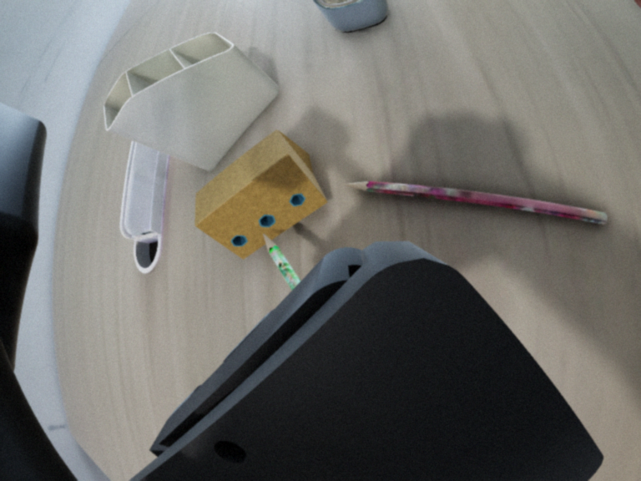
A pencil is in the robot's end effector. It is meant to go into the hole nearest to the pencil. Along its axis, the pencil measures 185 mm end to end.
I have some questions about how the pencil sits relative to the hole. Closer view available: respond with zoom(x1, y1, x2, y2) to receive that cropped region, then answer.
zoom(220, 190, 320, 290)
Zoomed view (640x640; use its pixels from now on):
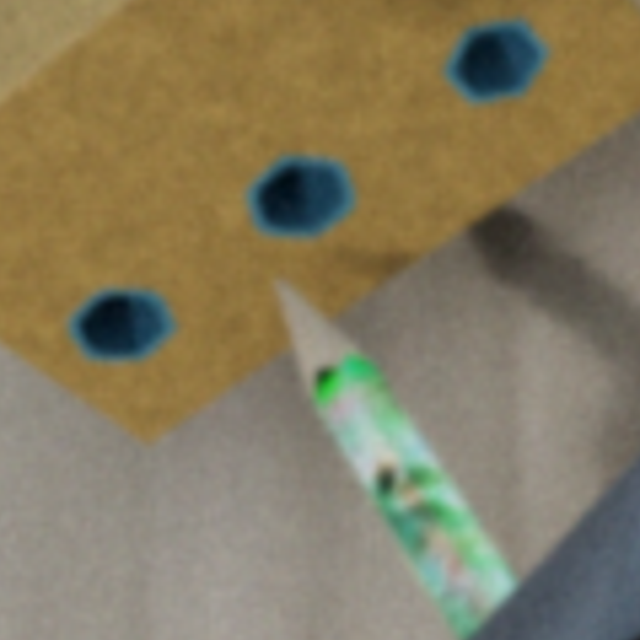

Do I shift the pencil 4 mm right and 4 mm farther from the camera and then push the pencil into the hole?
No. That move goes the wrong way. Swing the pencil's tail end 12° left and 6° farther from the camera, pivoting on its leading end. Move the pencil 4 mm right and 4 mm closer to the camera. Then push it straight in.

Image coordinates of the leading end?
[280, 282]

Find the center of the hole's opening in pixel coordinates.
[301, 197]

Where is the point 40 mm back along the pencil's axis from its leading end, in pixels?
[433, 528]

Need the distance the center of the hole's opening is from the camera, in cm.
19.8 cm

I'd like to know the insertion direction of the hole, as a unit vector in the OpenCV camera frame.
[-0.30, -0.70, 0.65]

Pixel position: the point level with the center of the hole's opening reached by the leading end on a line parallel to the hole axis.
[269, 237]

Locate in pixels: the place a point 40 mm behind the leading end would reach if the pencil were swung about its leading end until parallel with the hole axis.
[356, 587]
